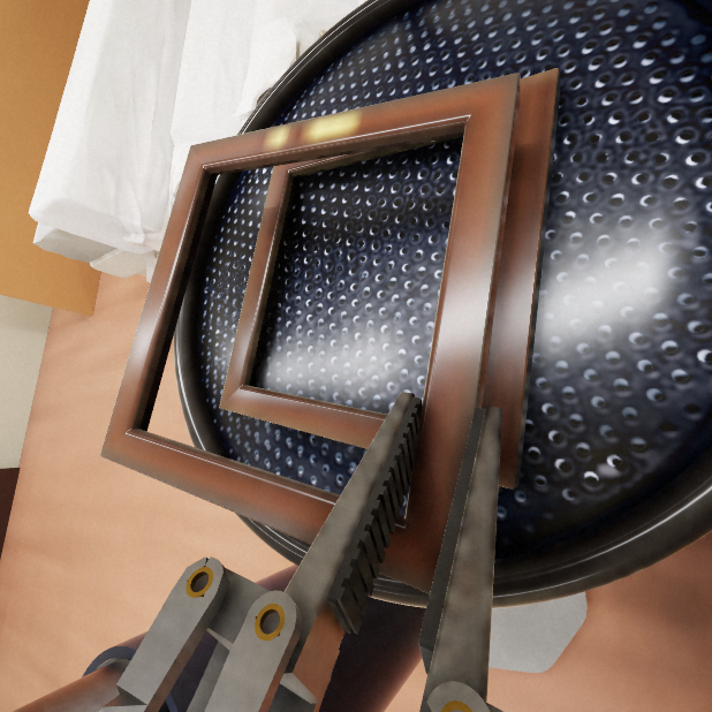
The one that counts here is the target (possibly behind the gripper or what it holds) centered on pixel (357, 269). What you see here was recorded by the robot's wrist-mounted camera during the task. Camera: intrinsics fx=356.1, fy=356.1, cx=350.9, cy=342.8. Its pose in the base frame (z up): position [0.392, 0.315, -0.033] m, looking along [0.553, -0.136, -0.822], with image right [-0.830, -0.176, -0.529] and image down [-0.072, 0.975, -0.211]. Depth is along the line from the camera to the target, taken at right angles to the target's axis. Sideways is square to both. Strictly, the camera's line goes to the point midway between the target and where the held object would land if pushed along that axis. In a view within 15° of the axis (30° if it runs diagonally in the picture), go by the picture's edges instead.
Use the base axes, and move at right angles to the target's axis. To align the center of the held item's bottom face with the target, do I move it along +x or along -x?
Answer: -x
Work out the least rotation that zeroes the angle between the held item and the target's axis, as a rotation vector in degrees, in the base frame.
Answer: [-1, 7, 0]
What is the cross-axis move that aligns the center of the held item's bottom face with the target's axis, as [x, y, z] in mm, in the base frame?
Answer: [-9.7, -30.7, 0.0]
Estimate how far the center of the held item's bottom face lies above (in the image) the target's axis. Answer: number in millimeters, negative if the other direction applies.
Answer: -31.9
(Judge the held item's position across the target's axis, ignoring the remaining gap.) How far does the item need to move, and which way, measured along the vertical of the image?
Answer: 31.9 mm toward the top
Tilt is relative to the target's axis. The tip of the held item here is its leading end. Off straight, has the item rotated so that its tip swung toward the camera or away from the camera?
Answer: Away from the camera
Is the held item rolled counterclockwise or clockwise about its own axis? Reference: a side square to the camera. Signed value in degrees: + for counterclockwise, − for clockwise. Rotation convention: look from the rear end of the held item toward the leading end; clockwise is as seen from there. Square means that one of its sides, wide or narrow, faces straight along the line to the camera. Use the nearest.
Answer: 21
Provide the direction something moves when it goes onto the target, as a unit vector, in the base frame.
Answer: [0.00, 0.00, -1.00]
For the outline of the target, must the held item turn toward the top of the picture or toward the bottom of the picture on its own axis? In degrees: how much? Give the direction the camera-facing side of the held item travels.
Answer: 0 degrees
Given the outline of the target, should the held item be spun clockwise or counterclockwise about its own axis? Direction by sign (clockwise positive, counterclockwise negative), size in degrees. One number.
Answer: 0
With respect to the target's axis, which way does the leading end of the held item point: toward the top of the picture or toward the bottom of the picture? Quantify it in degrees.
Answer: 4 degrees down
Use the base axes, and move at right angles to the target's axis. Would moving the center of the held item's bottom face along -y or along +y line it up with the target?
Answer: -y
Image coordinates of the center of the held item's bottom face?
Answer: [294, 305]
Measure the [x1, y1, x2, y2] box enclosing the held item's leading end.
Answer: [126, 103, 520, 585]
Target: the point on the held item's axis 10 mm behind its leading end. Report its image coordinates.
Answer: [281, 298]
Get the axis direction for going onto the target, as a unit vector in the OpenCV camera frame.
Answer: [0.53, 0.21, 0.82]
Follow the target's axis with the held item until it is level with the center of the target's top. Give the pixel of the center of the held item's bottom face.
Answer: [332, 322]
